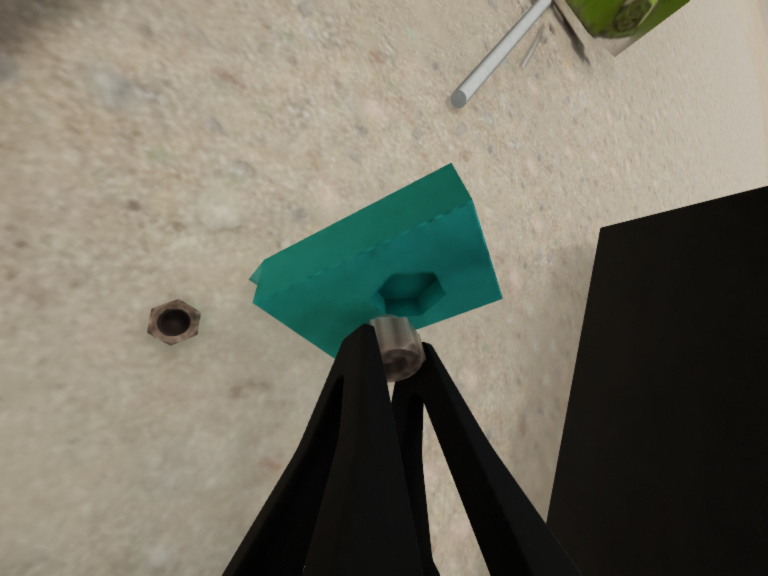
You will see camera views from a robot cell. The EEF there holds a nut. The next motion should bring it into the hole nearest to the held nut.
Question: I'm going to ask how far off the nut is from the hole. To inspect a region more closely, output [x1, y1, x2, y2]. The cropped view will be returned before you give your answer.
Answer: [290, 230, 500, 440]
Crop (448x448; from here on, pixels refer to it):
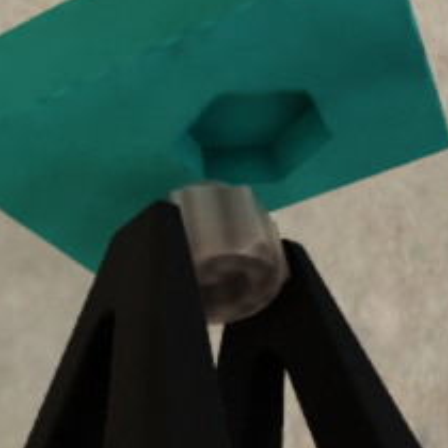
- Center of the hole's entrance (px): (251, 141)
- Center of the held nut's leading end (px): (203, 207)
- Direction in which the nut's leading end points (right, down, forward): [-0.12, -0.67, 0.73]
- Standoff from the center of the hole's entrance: 11 mm
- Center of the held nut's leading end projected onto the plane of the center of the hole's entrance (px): (197, 155)
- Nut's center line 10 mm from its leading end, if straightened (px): (209, 262)
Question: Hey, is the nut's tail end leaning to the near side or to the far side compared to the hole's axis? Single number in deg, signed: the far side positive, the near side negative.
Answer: -5
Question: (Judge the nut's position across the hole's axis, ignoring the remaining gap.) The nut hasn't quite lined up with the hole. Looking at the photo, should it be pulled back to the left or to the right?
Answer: It should be pulled back to the right.
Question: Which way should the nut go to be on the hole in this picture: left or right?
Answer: right
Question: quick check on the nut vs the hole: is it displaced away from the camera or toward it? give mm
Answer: away from the camera, 1 mm
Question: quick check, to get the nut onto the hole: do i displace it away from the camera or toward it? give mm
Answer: toward the camera, 1 mm
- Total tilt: 5°
